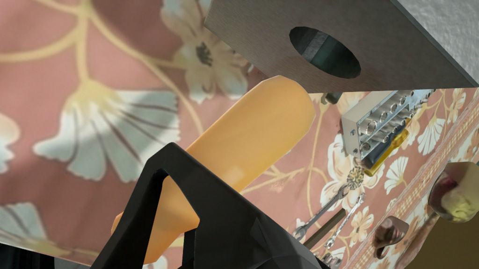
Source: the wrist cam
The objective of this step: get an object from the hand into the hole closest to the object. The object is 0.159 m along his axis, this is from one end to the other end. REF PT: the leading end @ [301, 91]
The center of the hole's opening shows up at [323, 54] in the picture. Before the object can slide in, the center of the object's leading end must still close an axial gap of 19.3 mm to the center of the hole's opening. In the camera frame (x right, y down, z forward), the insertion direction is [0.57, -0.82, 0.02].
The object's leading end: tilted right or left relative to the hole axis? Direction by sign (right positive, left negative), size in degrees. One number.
13
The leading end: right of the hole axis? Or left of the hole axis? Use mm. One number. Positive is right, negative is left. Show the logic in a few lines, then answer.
Leading end at [301, 91], hole at [323, 54]
Gap along the axis ≈ 19.3 mm
Pushed straight in, it lands at [327, 53]
Its miss has a component of 2.9 px right
Scale that way ≈ 2.4 px/mm
Offset = 2.9 / 2.4 = 1.2 mm
So: 1.2
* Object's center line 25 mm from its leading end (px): [256, 132]
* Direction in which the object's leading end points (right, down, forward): [0.74, -0.67, -0.01]
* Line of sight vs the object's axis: 75°
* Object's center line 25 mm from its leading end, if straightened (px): [267, 141]
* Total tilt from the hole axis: 13°
